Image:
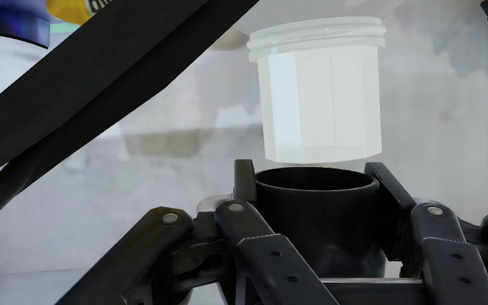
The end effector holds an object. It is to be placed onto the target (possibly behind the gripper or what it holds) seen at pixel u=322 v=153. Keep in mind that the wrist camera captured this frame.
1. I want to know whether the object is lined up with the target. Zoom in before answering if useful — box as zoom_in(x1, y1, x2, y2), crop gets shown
zoom_in(200, 45, 460, 305)
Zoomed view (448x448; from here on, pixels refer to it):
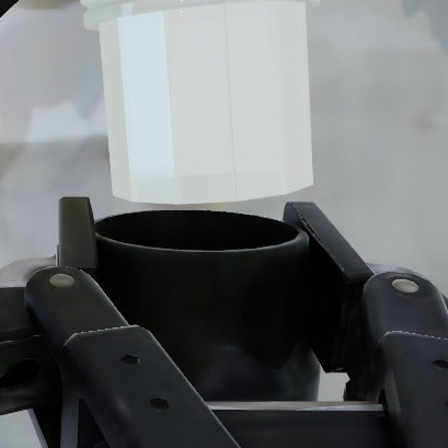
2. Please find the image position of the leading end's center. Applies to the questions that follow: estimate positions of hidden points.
(193, 227)
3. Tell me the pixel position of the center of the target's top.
(210, 186)
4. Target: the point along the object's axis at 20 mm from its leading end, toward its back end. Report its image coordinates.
(192, 317)
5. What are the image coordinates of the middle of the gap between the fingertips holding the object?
(183, 233)
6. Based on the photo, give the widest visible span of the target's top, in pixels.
197
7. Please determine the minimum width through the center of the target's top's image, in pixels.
31
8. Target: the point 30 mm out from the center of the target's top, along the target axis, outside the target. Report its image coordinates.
(219, 322)
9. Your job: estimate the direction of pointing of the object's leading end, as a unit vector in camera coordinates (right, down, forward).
[-0.01, -0.99, -0.14]
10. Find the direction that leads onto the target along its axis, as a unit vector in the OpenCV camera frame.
[-0.09, -0.99, -0.14]
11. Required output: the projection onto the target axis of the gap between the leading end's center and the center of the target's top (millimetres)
8.5
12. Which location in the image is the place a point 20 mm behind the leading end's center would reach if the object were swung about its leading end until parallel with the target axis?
(199, 317)
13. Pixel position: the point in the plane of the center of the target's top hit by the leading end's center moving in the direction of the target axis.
(190, 187)
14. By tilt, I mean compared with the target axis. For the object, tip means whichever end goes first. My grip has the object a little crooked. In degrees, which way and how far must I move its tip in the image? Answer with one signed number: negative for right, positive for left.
5°
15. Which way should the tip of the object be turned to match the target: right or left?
Left
